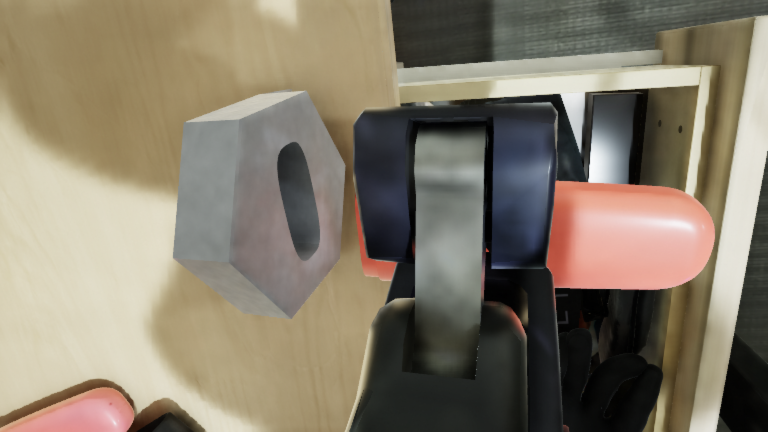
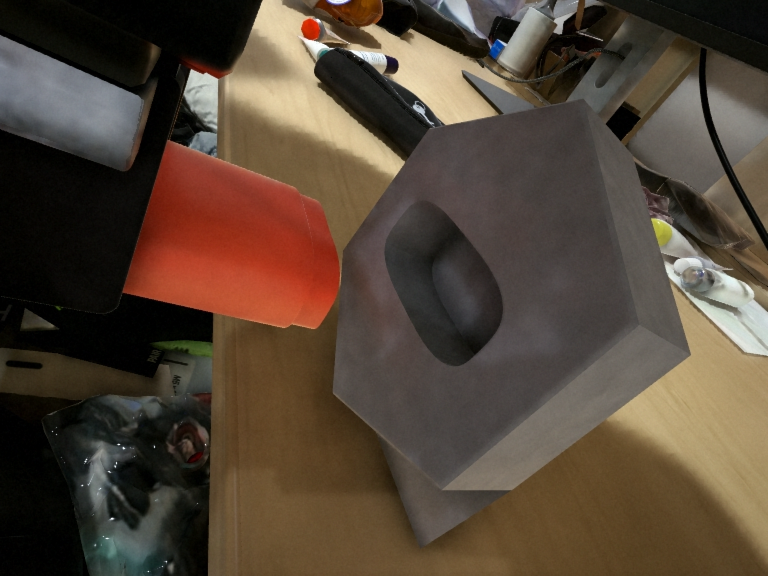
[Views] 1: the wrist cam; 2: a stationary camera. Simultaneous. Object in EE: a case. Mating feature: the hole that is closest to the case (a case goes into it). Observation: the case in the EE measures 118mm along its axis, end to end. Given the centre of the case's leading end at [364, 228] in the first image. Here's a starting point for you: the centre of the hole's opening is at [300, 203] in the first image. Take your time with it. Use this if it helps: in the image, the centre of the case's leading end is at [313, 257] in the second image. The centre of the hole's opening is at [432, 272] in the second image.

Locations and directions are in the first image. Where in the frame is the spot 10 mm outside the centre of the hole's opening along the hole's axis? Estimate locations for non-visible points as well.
[325, 203]
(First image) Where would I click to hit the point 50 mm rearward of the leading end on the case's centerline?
[495, 233]
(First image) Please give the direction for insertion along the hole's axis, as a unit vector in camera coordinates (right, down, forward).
[-0.94, -0.03, 0.35]
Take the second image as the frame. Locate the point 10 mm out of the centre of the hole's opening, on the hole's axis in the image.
[397, 257]
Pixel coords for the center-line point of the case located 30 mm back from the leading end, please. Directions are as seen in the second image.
[176, 215]
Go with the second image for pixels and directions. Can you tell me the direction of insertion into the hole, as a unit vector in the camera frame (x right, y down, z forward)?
[0.76, 0.29, 0.58]
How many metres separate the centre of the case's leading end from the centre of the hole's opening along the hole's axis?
0.0155 m
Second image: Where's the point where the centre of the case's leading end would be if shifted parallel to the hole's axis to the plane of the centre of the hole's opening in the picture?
[365, 277]
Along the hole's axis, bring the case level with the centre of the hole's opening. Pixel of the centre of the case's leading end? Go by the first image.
[329, 227]
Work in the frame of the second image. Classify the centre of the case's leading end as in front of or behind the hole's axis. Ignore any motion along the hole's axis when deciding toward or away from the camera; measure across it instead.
Behind
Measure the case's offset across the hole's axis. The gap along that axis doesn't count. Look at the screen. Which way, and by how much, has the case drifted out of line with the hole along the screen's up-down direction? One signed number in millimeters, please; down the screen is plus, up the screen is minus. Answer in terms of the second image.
+6.9 mm
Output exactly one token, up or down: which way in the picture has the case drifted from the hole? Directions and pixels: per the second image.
down
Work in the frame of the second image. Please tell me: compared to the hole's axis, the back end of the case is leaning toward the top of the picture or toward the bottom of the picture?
Down
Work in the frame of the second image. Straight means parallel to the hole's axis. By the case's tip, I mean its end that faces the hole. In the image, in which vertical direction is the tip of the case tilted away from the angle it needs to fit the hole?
Up
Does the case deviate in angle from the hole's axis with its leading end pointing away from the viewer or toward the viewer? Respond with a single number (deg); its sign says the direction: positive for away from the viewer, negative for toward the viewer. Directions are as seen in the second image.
-5
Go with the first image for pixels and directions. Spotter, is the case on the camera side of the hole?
No
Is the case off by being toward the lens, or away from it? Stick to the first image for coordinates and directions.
Away from the lens, 23.0 mm.
